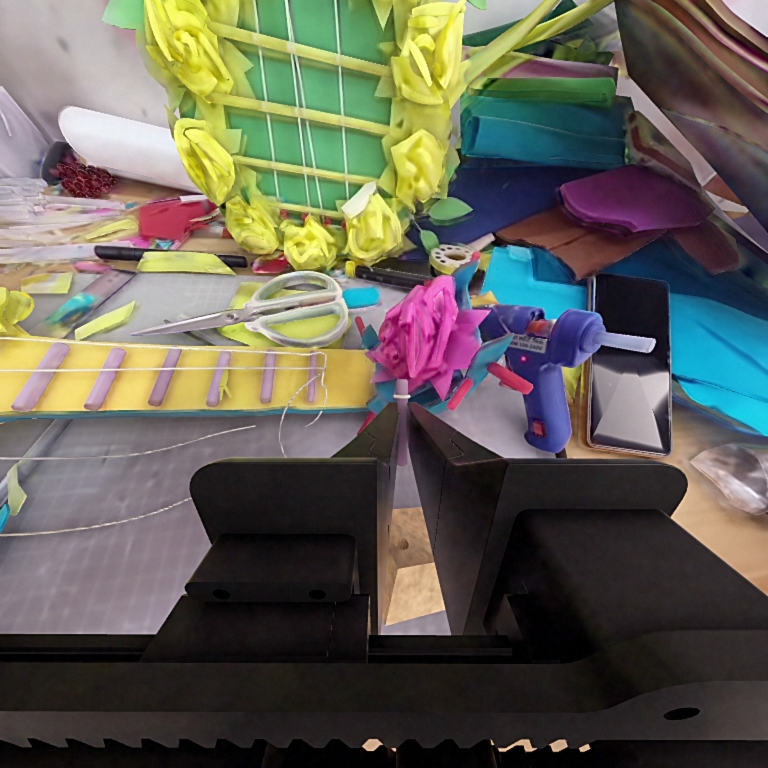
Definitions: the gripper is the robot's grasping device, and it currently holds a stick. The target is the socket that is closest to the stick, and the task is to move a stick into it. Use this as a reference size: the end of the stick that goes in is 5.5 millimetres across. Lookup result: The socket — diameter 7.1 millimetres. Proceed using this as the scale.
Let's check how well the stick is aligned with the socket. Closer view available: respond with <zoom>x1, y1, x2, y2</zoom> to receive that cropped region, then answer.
<zoom>270, 340, 500, 570</zoom>
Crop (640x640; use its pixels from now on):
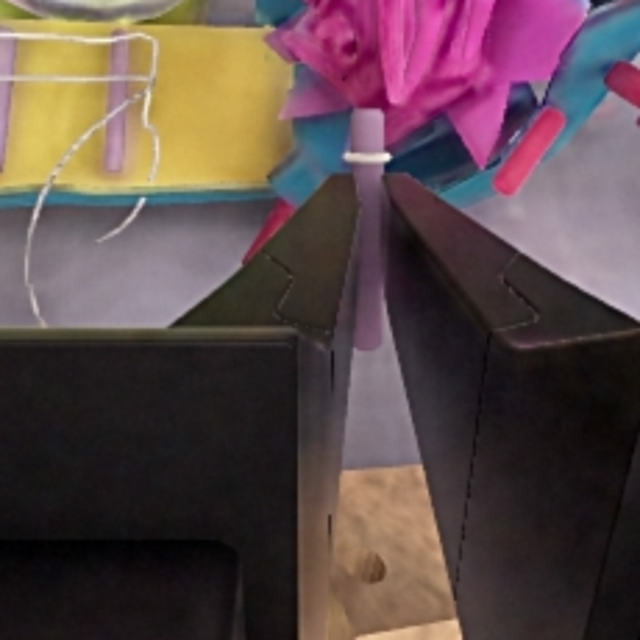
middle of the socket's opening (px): (364, 565)
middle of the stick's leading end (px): (365, 346)
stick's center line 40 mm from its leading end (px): (367, 109)
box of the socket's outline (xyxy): [343, 547, 386, 583]
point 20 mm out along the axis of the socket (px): (388, 455)
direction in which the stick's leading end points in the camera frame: [0.00, 1.00, 0.02]
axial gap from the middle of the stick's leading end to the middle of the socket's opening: 34.8 mm
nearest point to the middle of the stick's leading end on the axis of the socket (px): (406, 371)
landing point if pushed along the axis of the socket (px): (327, 531)
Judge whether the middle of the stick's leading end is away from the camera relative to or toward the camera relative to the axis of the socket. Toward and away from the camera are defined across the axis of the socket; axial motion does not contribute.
away
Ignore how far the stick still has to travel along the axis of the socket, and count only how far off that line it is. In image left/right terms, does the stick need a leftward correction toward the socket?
No
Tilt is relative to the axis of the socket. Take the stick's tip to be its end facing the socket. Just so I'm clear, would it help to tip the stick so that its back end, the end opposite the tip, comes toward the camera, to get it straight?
Yes
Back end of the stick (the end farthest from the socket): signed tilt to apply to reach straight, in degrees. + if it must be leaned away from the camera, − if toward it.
-4.0°
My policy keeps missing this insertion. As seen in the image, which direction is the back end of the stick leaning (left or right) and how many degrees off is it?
Left, 11.3 degrees
